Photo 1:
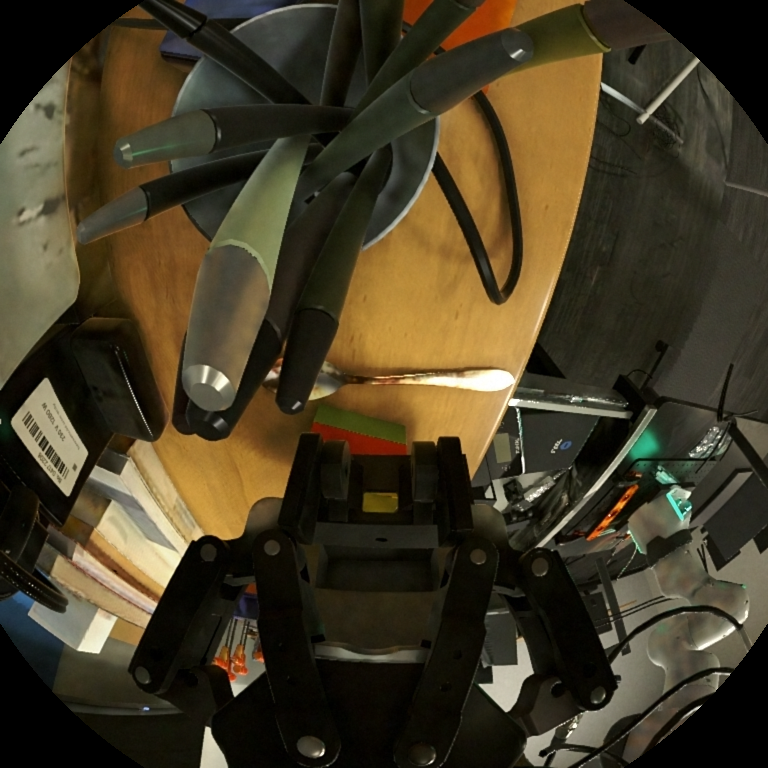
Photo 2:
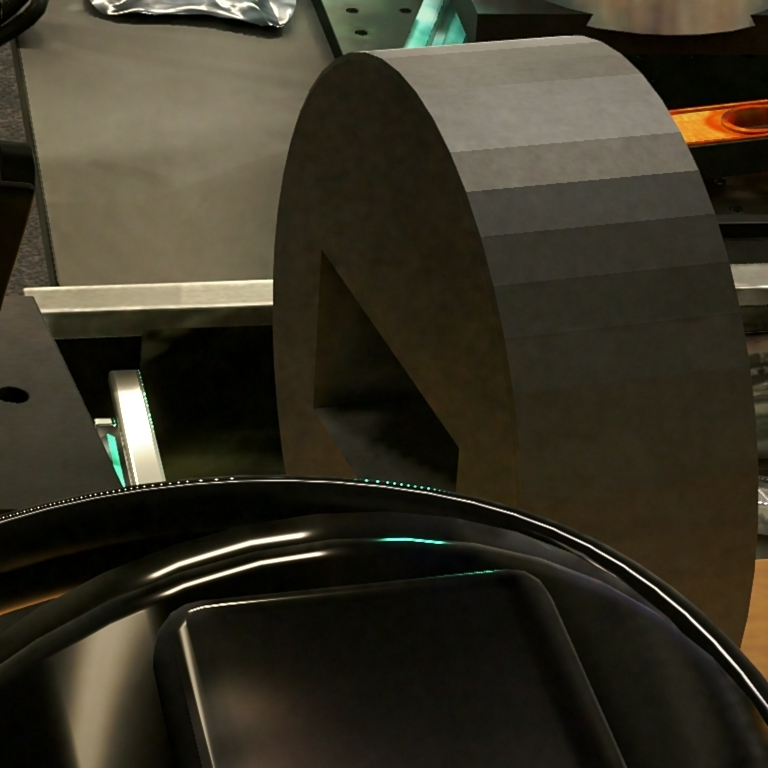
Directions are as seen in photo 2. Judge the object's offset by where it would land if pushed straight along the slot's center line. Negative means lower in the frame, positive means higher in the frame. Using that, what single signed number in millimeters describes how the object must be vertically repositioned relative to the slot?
+2.4 mm

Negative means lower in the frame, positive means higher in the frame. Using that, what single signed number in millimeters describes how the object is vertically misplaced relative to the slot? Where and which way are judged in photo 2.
-2.4 mm

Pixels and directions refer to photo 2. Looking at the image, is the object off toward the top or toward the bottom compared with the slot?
It's off toward the bottom of the image.

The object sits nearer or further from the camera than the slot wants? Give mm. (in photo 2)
Further, 5.3 mm.

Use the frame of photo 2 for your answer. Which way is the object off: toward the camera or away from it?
Away from the camera, 5.3 mm.

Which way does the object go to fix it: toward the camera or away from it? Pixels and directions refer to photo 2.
Toward the camera, 5.3 mm.

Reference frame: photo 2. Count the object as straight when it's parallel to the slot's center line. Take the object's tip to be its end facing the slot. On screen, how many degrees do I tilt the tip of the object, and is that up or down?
5°, up

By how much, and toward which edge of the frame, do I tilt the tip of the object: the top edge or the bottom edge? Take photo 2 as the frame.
5° toward the top edge

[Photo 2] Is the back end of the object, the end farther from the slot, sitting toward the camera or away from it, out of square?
Toward the camera

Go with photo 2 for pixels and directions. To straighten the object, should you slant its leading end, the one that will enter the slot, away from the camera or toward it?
toward

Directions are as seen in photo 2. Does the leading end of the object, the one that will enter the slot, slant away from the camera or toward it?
away
